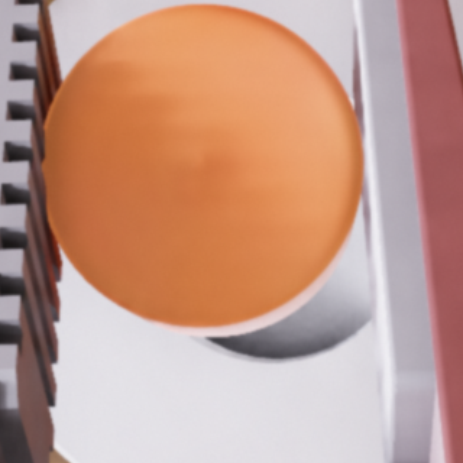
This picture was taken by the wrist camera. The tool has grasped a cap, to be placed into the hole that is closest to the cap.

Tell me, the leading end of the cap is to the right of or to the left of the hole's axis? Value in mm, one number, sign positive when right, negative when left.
-4

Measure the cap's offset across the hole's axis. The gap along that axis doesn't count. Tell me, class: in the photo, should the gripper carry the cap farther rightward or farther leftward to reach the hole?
It should carry it farther rightward.

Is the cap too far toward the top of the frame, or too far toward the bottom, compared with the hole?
Too far toward the top

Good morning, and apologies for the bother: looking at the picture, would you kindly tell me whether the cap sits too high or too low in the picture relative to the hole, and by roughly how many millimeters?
Too high, by 1 mm

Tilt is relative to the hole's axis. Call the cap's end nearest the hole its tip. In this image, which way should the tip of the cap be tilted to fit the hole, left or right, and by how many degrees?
Right, 2 degrees

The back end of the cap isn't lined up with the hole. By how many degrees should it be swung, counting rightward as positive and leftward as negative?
-2°

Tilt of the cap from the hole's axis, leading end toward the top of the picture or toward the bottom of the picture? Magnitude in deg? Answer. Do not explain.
Down, 2°

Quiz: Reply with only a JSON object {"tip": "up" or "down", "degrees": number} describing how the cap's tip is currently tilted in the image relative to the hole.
{"tip": "down", "degrees": 2}

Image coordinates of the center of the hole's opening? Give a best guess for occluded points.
(271, 217)

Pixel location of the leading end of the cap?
(212, 191)

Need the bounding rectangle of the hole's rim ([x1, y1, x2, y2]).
[127, 74, 416, 363]

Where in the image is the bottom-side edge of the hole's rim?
(271, 363)

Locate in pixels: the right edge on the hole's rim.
(416, 216)

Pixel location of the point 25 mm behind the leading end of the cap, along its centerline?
(199, 161)

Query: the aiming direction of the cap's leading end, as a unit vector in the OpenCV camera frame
[0.04, 0.17, 0.98]

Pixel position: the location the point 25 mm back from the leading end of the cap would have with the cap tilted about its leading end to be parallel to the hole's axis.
(191, 172)

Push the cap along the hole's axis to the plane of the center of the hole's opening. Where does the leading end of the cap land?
(230, 206)

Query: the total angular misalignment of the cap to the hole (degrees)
3°
